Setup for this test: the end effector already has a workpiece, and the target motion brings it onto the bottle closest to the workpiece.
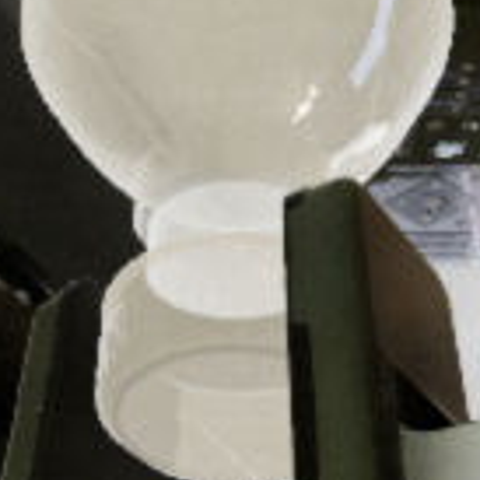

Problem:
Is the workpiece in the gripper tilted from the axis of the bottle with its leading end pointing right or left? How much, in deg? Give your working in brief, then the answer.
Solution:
Leading end at (238, 320)
10 mm back along its center line: (237, 407)
If it were straight, that would be at (240, 415)
The difference has a component of 2.5 px left
At about 10.51 px/mm, that's 2.5 / 10.51 = 0.2 mm
Its back end leans asin(0.2 / 10) = 1° that way, so its leading end points right
Final answer: 1 degree right
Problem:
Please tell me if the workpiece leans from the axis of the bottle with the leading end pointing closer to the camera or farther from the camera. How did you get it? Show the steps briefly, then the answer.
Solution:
If it were straight, the workpiece would be seen about 63° from end-on
It's seen about 53° from end-on
Its back end leans 63 - 53 = 10° closer to the camera, so its leading end points farther from the camera
Final answer: farther
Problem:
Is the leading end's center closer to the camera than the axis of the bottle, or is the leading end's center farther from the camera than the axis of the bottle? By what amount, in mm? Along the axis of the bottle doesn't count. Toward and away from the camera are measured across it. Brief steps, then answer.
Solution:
Leading end at (238, 320), bottle at (236, 276)
Gap along the axis ≈ 13.1 mm
Pushed straight on, it lands at (237, 212)
Its miss has a component of 64.2 px closer to the camera
Scale that way ≈ 4.53 px/mm
Offset = 64.2 / 4.53 = 14.2 mm
Final answer: 14.2 mm closer
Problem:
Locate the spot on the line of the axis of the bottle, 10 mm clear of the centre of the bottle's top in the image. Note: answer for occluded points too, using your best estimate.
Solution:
(237, 354)
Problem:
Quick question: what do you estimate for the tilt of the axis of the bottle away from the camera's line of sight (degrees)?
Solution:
61
